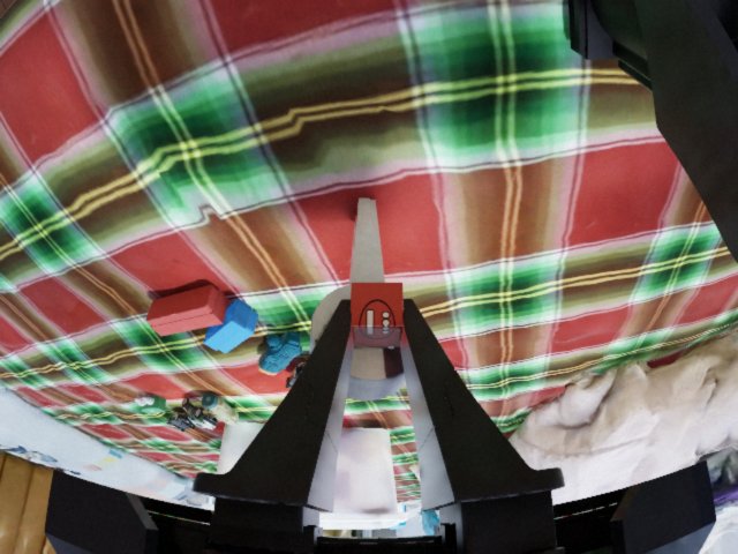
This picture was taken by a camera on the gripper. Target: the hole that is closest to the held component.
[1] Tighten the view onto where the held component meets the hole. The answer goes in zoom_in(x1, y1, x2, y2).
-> zoom_in(310, 270, 430, 390)
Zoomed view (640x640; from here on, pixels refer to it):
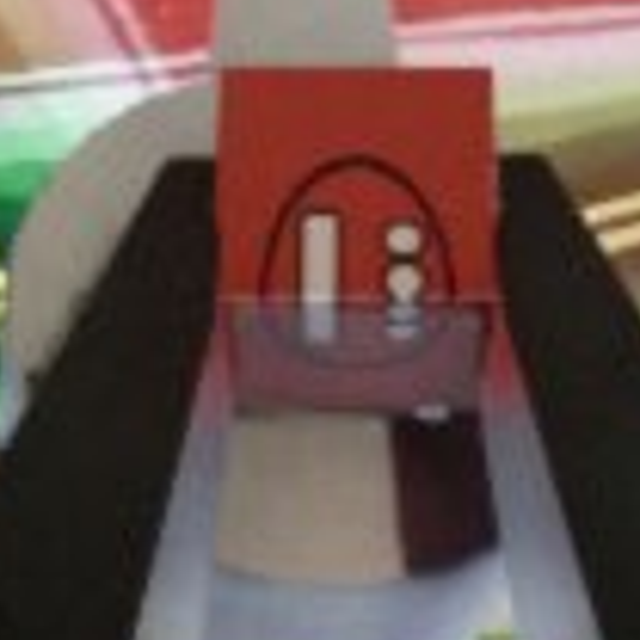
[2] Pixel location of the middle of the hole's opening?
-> (318, 306)
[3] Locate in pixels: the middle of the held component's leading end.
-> (354, 299)
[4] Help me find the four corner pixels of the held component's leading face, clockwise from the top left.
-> (230, 192), (477, 192), (484, 411), (223, 411)
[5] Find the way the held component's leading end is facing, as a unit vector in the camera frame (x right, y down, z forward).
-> [0.01, 0.55, 0.84]
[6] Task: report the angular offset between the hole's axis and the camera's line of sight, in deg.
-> 35
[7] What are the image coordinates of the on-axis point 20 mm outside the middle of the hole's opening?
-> (366, 136)
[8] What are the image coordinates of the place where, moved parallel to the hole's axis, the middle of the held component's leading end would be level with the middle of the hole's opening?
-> (342, 336)
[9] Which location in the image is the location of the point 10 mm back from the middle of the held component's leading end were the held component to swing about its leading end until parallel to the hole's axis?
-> (379, 215)
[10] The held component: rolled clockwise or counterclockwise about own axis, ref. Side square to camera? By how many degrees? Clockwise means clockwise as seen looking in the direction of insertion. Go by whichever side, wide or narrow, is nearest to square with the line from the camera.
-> 1 degree counterclockwise
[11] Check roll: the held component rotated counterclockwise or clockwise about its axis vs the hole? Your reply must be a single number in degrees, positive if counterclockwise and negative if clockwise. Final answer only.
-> -1
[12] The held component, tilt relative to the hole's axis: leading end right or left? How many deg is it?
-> 7 degrees right
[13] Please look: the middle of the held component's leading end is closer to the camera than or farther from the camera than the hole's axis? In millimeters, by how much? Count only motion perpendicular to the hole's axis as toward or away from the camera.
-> 2 mm closer
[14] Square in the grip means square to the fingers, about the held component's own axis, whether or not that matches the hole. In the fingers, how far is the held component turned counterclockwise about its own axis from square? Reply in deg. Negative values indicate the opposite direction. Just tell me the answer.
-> -1
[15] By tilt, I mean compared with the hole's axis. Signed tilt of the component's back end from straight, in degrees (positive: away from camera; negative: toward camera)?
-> -10°
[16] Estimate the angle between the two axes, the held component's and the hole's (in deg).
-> 12
